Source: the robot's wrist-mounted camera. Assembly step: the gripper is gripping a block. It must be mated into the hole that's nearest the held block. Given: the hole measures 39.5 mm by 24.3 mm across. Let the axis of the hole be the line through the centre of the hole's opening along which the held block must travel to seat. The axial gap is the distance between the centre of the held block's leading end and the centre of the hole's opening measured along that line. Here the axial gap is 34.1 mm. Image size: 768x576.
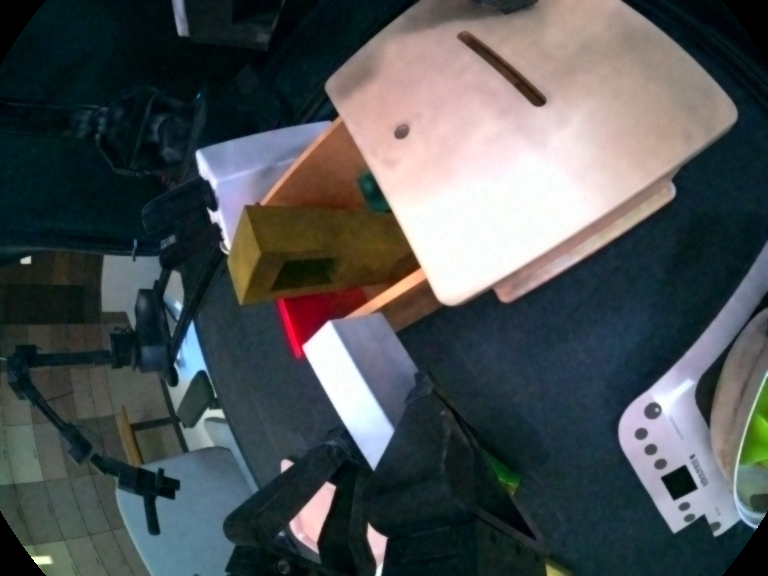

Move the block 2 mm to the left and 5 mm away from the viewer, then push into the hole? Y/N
No. Tilt the block's back end 3.3° to the left, pivoting on its leading end. Twist it 11.8° anticlockwise, as seen from its back end. Then make that move, and slide it straight in.
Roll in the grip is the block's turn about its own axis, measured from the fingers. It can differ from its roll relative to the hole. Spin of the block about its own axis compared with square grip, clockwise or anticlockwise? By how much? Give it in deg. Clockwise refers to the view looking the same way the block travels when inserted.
Anticlockwise, 9.1°
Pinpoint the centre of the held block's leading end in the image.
(343, 328)
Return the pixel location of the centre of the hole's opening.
(312, 273)
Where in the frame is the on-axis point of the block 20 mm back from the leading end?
(366, 366)
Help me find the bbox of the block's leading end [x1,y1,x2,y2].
[300, 311, 382, 347]
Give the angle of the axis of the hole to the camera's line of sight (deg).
61.9°
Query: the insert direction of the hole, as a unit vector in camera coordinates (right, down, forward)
[-0.47, -0.82, 0.33]
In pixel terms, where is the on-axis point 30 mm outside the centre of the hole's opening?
(336, 325)
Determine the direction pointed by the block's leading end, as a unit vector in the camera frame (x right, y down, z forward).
[-0.52, -0.79, 0.32]
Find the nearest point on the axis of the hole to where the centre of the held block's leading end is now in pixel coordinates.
(340, 333)
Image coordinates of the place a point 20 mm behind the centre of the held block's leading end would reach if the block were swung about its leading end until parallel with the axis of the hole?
(363, 368)
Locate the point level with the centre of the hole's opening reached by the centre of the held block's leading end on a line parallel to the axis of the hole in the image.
(314, 267)
